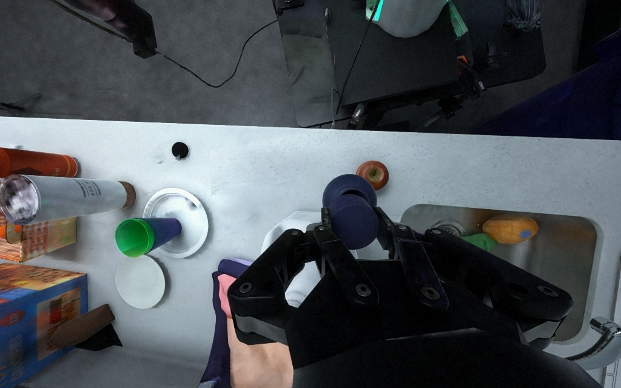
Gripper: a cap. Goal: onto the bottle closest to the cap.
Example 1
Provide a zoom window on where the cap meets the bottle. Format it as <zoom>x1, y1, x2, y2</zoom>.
<zoom>310, 160, 410, 260</zoom>
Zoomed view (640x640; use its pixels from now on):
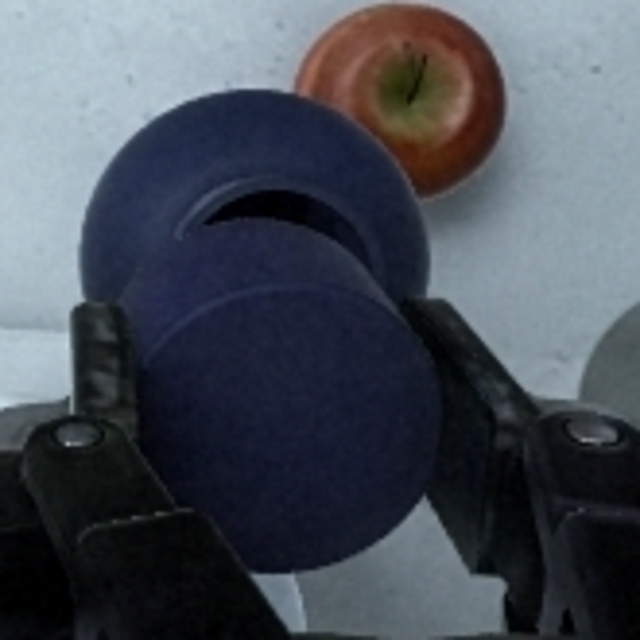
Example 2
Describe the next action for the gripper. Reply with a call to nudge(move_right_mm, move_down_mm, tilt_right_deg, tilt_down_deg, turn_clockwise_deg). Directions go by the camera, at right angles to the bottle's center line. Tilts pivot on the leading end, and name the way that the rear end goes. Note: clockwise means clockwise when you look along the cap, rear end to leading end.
nudge(7.0, -7.3, -5, -15, 0)
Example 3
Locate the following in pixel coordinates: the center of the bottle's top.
x=275, y=285
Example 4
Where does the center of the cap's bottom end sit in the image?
x=246, y=349
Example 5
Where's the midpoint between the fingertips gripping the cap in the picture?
x=253, y=355
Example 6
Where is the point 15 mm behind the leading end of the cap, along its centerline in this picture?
x=264, y=393
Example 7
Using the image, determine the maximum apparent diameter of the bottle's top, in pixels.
220
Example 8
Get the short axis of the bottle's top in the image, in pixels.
211
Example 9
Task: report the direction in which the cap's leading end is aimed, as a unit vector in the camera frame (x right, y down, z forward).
[0.03, -0.30, 0.95]
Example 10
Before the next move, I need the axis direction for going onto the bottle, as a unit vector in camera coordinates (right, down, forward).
[0.12, -0.05, 0.99]
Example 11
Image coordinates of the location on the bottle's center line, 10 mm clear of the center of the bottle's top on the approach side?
x=283, y=291
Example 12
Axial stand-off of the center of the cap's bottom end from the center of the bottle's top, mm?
Can't tell exactly when looking along the axis: probably 13 to 34 mm. A side view would settle it.
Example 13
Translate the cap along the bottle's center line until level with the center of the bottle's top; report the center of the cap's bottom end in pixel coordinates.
x=233, y=327
